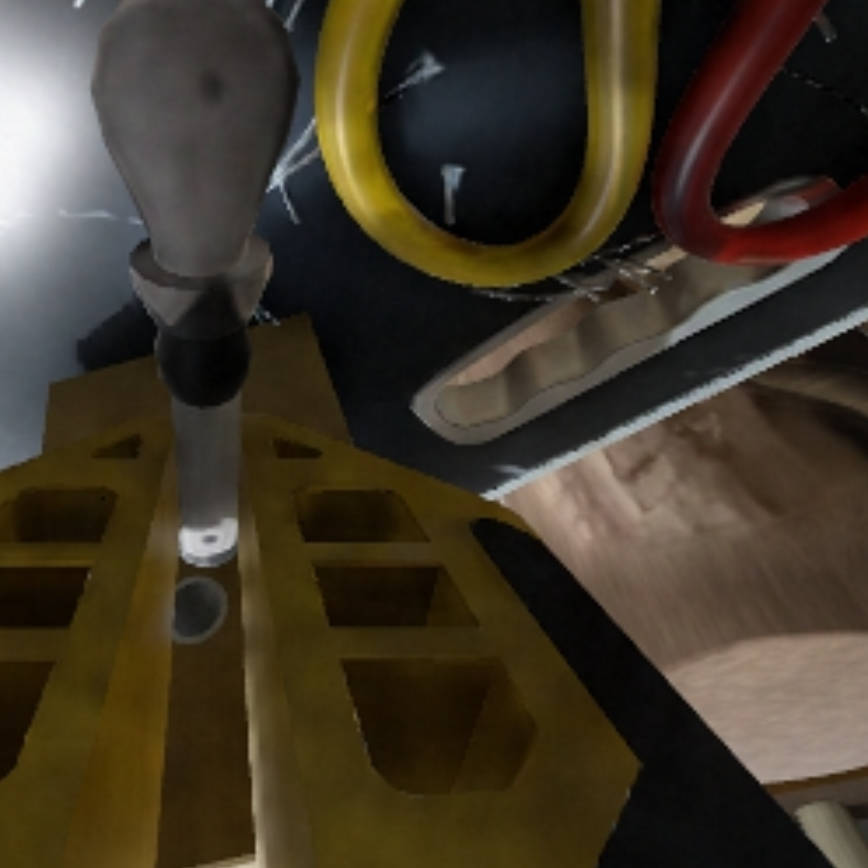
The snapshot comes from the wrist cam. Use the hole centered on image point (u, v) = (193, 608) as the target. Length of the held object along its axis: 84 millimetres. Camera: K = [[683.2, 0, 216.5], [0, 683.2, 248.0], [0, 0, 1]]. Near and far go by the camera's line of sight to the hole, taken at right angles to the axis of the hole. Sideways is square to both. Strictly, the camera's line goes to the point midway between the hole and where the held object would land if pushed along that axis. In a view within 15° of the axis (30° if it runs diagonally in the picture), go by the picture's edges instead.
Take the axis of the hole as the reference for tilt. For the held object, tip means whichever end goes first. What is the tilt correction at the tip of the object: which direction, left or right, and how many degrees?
Right, 13°
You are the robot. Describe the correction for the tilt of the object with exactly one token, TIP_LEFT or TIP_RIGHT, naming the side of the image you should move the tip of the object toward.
TIP_RIGHT
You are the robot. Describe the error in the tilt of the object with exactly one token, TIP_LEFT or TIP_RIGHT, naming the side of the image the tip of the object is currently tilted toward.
TIP_LEFT
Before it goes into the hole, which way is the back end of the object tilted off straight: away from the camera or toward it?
The back end is tilted 7° toward the camera.
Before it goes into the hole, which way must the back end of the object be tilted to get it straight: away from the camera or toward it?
The back end must be tilted 7° away from the camera.
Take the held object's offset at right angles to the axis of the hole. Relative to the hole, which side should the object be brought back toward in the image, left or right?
Left
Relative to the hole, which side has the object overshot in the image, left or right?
Right
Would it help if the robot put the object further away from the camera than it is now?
Yes
